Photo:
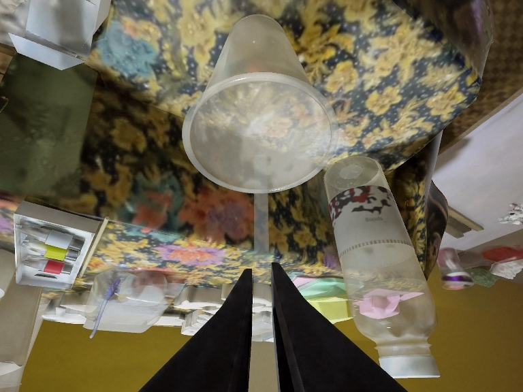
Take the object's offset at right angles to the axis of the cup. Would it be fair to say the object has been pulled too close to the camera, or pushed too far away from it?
pushed
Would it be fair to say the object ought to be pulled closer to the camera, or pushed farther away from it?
pulled
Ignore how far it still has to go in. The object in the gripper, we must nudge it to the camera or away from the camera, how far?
To the camera, 3.0 mm.
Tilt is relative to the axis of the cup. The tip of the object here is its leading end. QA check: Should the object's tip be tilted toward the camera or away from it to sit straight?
The tip should be tilted 14.2° away from the camera.
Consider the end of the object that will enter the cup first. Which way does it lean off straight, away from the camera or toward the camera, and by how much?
Toward the camera, 14.2°
